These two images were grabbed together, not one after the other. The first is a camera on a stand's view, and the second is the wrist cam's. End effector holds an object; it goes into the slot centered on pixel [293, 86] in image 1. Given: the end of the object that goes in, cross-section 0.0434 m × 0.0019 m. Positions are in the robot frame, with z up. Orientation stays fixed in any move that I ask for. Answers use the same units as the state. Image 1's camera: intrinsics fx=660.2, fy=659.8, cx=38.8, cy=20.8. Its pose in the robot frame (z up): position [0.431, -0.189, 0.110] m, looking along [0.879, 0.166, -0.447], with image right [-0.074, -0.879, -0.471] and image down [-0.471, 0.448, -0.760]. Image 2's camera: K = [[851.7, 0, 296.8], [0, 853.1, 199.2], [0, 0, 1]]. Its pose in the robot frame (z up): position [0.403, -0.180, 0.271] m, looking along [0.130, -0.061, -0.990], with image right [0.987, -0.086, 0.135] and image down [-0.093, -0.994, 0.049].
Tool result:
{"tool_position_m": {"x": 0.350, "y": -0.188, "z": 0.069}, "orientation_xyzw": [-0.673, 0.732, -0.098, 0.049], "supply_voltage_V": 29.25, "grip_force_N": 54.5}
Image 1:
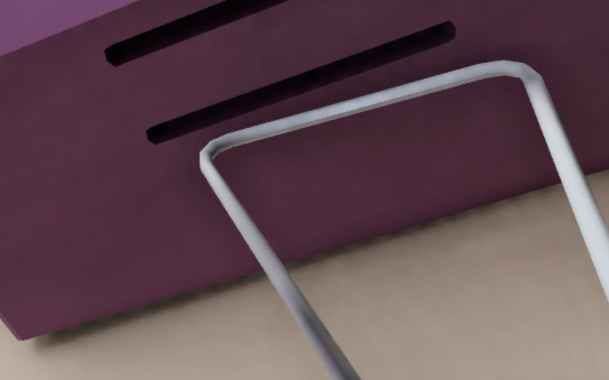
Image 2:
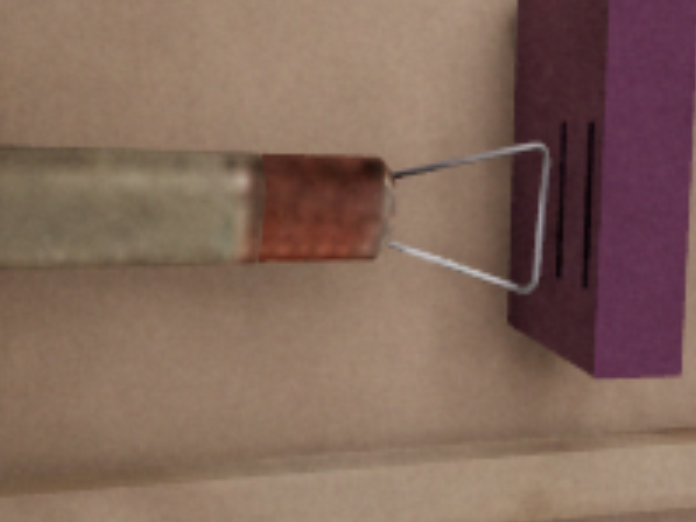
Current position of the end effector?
{"x": 0.350, "y": -0.188, "z": 0.069}
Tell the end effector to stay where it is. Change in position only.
{"x": 0.000, "y": 0.000, "z": 0.000}
